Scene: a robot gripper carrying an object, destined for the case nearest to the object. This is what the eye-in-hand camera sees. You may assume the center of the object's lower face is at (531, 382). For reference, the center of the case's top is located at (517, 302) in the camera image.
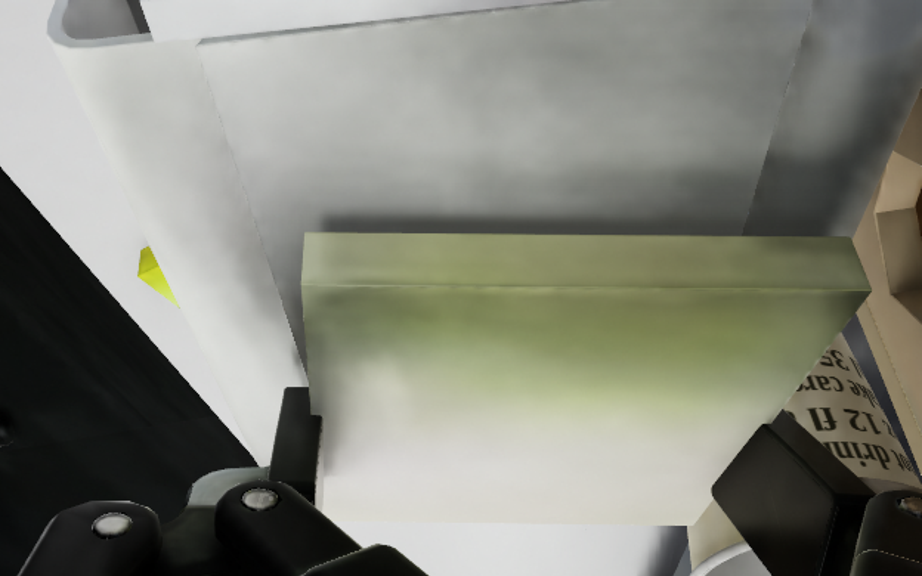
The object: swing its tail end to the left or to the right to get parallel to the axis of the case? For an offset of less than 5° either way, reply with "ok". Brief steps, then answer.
Leading end at (531, 382)
10 mm back along its center line: (537, 431)
If it were straight, that would be at (537, 430)
The difference has a component of 0.0 px to the left
At about 5.95 px/mm, that's 0.0 / 5.95 = 0.0 mm
Its tail end leans asin(0.0 / 10) = 0° that way
So: ok
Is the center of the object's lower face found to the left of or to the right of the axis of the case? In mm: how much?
right, 0.8 mm
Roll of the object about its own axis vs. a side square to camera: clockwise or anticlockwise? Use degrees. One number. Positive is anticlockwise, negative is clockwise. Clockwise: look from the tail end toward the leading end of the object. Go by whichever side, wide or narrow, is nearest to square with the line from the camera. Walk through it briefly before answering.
Across its leading end, its midline runs from (313, 380) to (751, 384)
Square to the camera, that would run from (320, 405) to (764, 356)
So it's rolled about 13° clockwise
So: -13
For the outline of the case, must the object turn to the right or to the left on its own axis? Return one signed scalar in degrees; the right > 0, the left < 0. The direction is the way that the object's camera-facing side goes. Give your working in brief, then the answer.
Across its leading end, its midline runs from (313, 380) to (751, 384)
Matched to the case, that would run from (316, 396) to (760, 367)
So it's rolled about 8° to the right
So: -8
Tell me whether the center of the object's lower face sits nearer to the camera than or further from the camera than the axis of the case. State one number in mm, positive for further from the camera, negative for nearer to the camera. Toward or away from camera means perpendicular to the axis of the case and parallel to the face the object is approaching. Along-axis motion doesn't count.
17.1
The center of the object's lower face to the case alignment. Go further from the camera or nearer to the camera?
nearer
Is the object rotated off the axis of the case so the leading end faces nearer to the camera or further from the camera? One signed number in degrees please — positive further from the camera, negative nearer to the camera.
0
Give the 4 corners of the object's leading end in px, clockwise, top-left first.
(301, 231), (851, 236), (685, 483), (321, 478)
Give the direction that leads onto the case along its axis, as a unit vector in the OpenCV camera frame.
[0.02, -0.81, 0.58]
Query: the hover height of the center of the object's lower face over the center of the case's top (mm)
4.8 mm
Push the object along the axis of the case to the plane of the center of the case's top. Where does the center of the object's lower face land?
(529, 360)
